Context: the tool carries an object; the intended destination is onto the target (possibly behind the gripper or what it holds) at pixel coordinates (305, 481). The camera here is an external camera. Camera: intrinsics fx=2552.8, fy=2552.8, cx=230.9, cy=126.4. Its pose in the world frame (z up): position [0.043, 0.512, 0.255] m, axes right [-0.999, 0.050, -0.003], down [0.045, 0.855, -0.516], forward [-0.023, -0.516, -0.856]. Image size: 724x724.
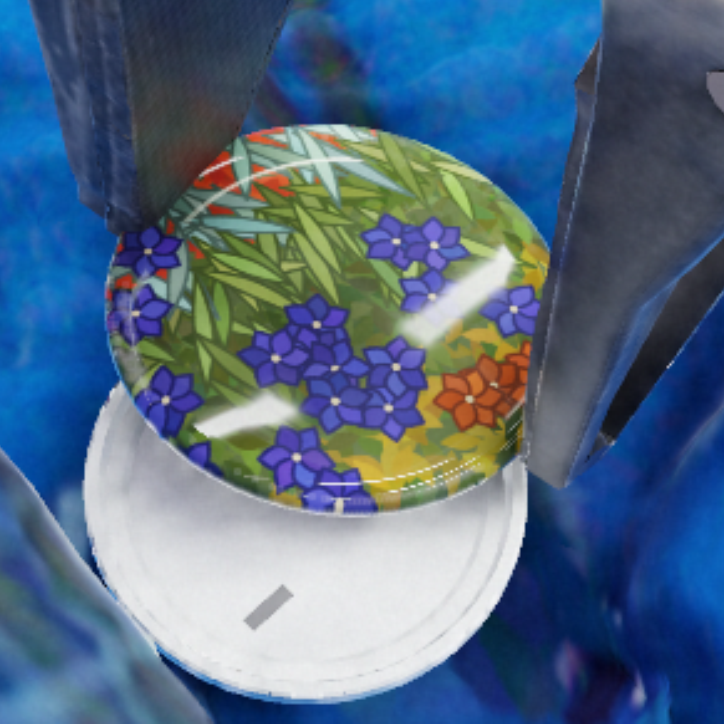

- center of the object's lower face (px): [336, 317]
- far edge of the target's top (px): [318, 283]
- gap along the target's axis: 8.9 mm
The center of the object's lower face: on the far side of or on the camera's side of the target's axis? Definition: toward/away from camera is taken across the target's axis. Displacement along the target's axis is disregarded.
far side
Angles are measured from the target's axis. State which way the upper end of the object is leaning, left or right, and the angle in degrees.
Right, 4 degrees
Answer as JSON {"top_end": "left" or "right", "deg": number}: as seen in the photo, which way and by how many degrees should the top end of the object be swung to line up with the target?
{"top_end": "left", "deg": 4}
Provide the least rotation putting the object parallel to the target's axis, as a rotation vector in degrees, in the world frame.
[-8, 5, 0]
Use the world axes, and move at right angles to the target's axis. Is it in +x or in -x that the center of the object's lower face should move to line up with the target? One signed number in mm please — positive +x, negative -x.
+3.6
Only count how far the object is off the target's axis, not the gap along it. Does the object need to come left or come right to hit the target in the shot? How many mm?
Left, 2.0 mm
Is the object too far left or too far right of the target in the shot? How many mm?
Right, 2.0 mm
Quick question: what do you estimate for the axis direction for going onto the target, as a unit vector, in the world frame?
[0.00, 0.00, -1.00]
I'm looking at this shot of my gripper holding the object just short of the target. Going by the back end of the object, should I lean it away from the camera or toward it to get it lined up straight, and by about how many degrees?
Toward the camera, 9°
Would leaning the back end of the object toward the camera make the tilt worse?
No
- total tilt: 9 degrees
